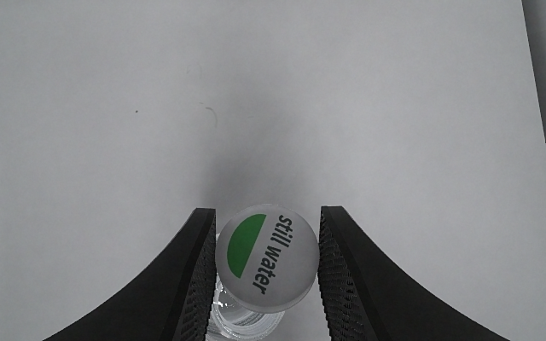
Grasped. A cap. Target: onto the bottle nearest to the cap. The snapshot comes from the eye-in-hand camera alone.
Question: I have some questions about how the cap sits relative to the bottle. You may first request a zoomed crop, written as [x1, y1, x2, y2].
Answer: [130, 100, 350, 320]
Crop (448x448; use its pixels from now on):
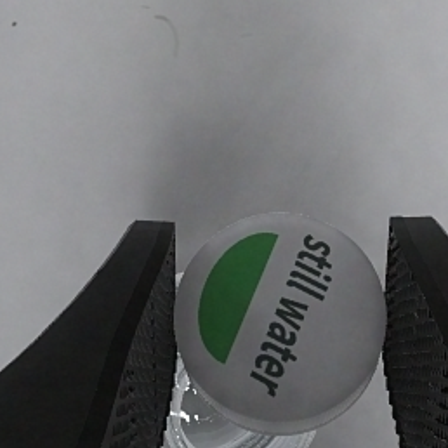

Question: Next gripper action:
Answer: Swing the cap's rear end 9° right and 16° down in the image, pivoting on its leading end. Move the cap 3.6 mm left and 14.2 mm down in the image. Then push it straight on.

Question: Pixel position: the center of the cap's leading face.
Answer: (280, 330)

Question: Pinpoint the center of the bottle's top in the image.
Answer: (243, 412)

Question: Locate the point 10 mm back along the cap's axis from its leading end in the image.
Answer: (280, 312)

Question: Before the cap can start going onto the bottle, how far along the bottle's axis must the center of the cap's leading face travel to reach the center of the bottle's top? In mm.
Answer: Unclear when looking along the axis: roughly 6 to 22 mm. A look from the side would settle it.

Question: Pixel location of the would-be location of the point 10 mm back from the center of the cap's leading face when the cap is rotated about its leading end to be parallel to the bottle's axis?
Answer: (291, 331)

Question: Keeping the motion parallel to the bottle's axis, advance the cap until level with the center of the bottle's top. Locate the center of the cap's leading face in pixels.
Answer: (264, 329)
